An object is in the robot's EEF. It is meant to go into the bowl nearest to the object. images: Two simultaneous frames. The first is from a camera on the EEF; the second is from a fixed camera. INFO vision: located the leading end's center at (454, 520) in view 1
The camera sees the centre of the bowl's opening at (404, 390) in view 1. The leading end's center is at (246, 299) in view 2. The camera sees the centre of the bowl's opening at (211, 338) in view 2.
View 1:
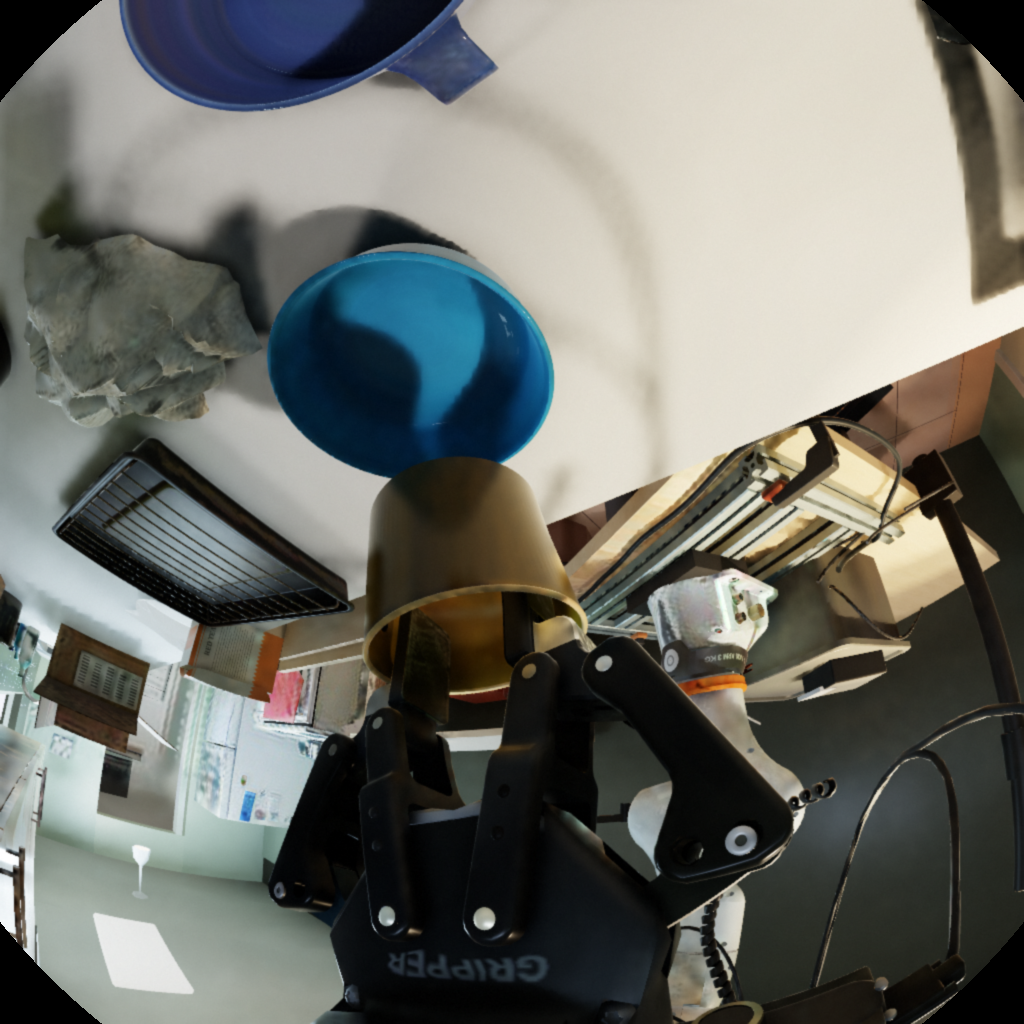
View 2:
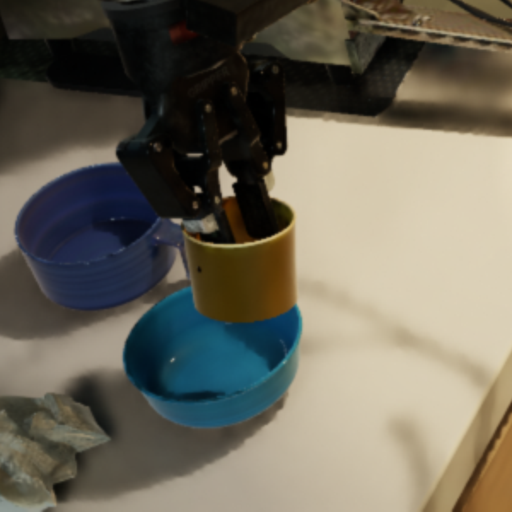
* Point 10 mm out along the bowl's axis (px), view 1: (399, 407)
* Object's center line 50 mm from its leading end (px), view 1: (473, 636)
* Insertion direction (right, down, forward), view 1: [0.02, -0.82, 0.57]
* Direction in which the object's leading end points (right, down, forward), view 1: [-0.20, -0.72, 0.67]
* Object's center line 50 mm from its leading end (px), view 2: (238, 227)
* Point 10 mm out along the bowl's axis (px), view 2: (208, 326)
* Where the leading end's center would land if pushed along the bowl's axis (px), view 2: (261, 348)
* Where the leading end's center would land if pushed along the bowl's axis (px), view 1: (463, 442)
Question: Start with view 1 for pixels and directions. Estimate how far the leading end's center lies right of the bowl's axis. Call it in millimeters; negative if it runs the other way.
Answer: +28.3
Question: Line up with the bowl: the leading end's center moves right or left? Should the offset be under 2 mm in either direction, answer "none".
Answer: Left
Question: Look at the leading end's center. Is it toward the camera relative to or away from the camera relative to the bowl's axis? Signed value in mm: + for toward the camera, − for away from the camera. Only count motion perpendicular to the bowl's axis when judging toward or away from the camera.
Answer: -24.0
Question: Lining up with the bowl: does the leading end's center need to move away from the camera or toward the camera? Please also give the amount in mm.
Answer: Toward, 24.0 mm
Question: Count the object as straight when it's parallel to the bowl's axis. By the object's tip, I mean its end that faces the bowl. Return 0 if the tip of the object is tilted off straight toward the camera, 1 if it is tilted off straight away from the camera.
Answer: 1
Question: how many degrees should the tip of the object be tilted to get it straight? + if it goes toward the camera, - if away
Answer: +11°
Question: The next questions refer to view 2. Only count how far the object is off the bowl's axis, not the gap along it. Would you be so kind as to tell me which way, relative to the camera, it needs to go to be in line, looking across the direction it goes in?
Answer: Away from the camera
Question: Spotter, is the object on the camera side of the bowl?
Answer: Yes
